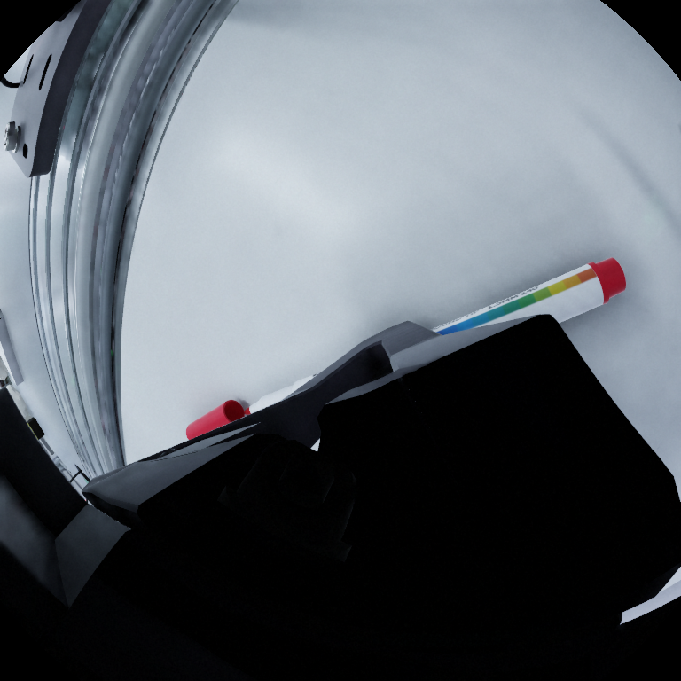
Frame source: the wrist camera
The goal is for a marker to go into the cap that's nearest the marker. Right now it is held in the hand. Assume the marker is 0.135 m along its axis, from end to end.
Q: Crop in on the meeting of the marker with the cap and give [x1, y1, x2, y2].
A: [190, 360, 290, 460]
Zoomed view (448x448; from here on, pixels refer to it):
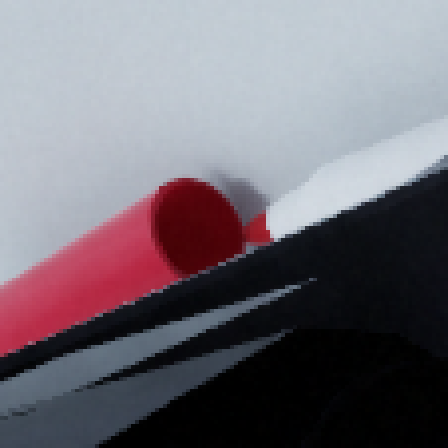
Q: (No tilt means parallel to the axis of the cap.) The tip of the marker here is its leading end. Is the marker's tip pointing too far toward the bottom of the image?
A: No
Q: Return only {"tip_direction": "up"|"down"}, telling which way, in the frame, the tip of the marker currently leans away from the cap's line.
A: {"tip_direction": "up"}
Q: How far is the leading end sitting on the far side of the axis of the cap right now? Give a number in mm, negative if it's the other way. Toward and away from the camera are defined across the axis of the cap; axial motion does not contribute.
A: 4.0
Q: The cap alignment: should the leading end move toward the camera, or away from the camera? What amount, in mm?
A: 4.0 mm toward
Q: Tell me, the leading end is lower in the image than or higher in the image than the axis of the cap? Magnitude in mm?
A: 2.5 mm lower
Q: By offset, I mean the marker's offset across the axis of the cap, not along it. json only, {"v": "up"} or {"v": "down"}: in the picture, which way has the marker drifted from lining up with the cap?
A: {"v": "down"}
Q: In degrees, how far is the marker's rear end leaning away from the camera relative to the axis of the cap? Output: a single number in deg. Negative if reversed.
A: -3
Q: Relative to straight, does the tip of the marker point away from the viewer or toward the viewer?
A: away
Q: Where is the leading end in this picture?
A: (245, 235)
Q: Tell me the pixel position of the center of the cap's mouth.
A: (198, 231)
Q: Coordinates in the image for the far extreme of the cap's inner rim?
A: (232, 212)
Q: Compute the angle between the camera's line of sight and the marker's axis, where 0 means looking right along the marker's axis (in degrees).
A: 36
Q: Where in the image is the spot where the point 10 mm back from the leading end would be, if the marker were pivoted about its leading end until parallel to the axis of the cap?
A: (304, 202)
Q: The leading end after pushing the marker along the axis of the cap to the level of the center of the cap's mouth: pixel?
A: (240, 238)
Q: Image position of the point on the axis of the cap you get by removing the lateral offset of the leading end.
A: (203, 228)
